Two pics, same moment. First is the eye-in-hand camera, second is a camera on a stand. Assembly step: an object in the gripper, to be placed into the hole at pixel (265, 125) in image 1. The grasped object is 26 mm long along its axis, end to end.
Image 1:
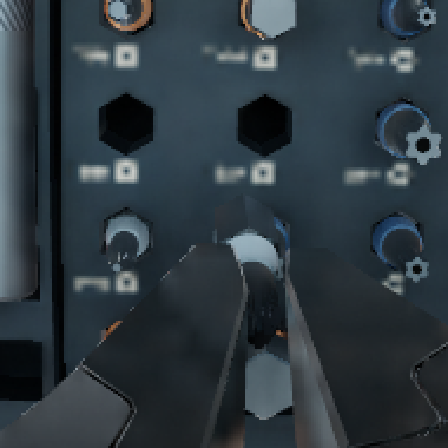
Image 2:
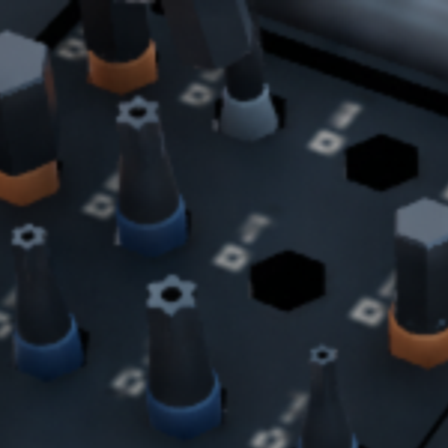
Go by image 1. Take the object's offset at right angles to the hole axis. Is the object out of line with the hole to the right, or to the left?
left
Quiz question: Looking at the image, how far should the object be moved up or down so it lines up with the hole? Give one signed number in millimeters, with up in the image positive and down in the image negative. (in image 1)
+7.9 mm
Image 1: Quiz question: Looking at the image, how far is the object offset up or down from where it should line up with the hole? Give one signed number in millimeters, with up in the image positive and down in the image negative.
-7.9 mm
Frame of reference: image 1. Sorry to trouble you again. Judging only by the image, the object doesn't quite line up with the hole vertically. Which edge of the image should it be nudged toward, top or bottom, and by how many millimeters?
Top, 7.9 mm
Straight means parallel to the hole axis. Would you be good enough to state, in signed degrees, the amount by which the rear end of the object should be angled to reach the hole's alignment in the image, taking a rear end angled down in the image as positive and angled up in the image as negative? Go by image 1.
-12°
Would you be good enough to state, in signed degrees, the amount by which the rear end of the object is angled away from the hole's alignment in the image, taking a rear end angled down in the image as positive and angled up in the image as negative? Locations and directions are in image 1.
+12°
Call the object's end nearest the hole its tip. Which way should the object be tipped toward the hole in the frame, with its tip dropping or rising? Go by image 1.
dropping
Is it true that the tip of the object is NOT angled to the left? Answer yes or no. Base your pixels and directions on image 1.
no
